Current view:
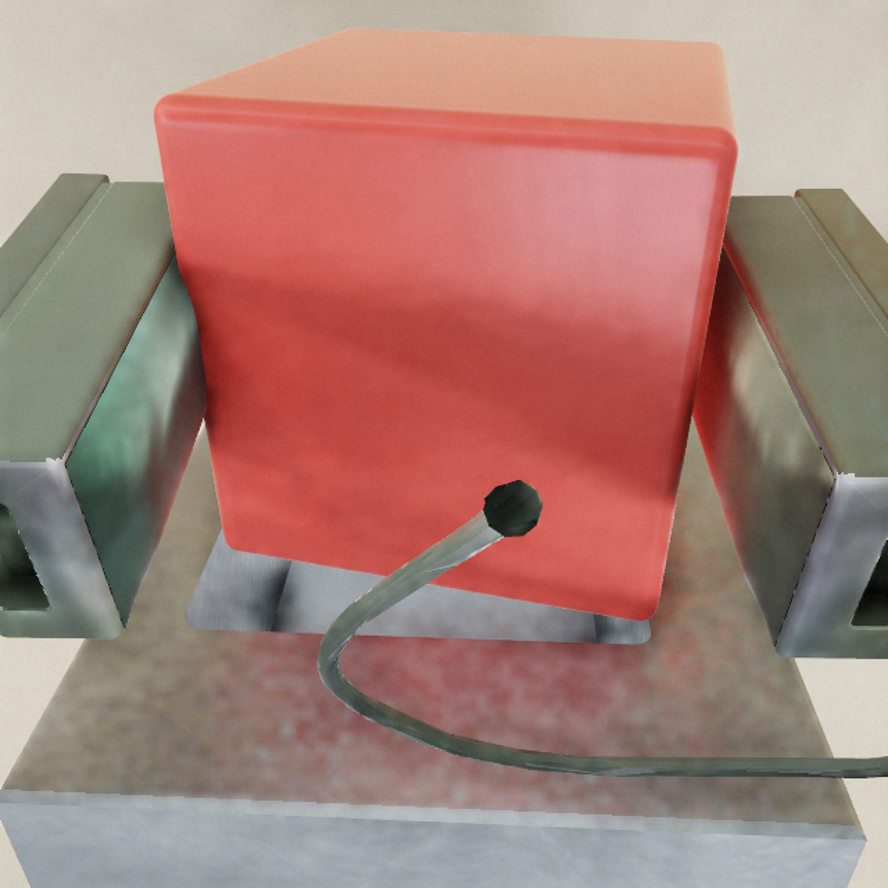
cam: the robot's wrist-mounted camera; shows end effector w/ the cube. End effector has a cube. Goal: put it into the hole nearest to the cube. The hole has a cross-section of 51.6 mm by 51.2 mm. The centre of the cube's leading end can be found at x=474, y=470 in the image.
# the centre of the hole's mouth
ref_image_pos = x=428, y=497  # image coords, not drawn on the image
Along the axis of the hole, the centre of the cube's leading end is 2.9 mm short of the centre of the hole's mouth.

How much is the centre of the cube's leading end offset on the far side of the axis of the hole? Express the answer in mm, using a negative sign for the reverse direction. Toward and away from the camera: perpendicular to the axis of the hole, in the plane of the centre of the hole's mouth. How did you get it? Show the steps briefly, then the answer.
Leading end at x=474, y=470, hole at x=428, y=497
Gap along the axis ≈ 2.9 mm
Pushed straight in, it lands at x=474, y=488
Its miss has a component of 9.1 px away from the camera
Scale that way ≈ 4.31 px/mm
Offset = 9.1 / 4.31 = 2.1 mm
Answer: 2.1
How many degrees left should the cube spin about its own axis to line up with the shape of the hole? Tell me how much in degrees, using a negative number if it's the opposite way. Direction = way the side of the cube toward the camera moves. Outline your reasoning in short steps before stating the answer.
Across its leading end, its midline runs from x=301, y=446 to x=663, y=497
Matched to the hole, that would run from x=291, y=465 to x=660, y=475
So it's rolled about 11° left
Answer: -11
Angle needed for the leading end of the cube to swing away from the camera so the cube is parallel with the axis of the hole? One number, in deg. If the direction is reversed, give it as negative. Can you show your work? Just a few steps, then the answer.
Leading end at x=474, y=470
50 mm back along its center line: x=483, y=63
If it were straight, that would be at x=482, y=63
The difference has a component of 0.4 px toward the camera
At about 1.52 px/mm, that's 0.4 / 1.52 = 0.3 mm
Its back end leans asin(0.3 / 50) = 0° that way
Answer: 0
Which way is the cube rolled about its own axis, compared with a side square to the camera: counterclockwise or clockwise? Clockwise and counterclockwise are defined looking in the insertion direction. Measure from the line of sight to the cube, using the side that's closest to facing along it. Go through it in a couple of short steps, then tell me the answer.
Across its leading end, its midline runs from x=301, y=446 to x=663, y=497
Square to the camera, that would run from x=291, y=466 to x=660, y=475
So it's rolled about 12° clockwise
Answer: Clockwise
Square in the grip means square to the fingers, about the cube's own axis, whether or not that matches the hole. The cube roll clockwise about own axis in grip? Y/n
Yes
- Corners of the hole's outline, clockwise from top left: x=278, y=399, x=601, y=406, x=653, y=645, x=177, y=629
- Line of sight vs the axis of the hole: 55°
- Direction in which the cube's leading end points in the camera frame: [0.00, 0.85, 0.53]
